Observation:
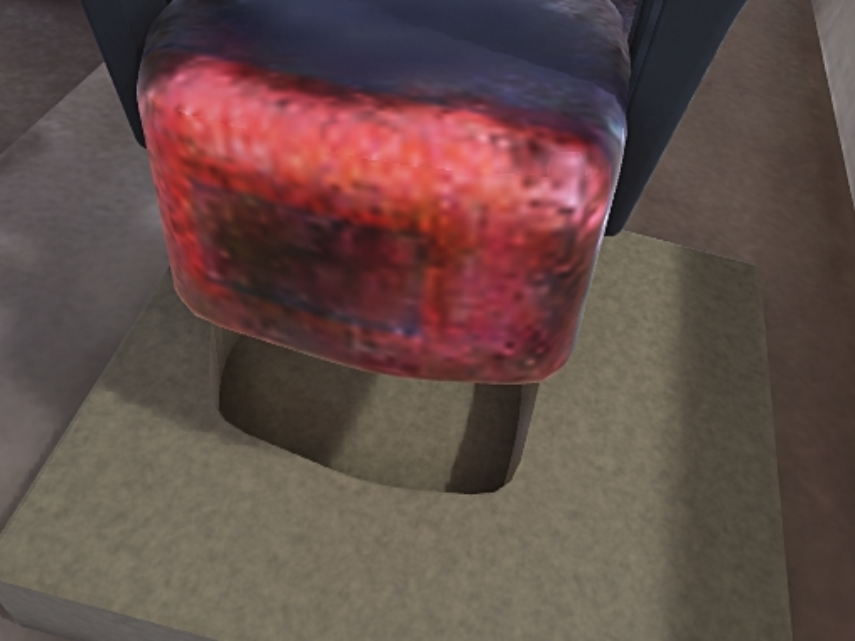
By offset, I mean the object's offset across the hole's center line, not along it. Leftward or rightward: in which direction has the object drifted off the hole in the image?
Leftward

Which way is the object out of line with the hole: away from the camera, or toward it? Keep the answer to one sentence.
It is out of line toward the camera.

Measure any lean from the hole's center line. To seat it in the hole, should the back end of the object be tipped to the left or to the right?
right

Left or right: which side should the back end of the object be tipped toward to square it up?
Right

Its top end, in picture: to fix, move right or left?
right

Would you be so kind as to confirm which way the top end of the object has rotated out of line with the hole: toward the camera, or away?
Away

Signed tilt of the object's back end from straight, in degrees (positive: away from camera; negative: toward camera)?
+9°

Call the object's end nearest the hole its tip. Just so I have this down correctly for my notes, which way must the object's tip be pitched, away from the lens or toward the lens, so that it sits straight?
Away
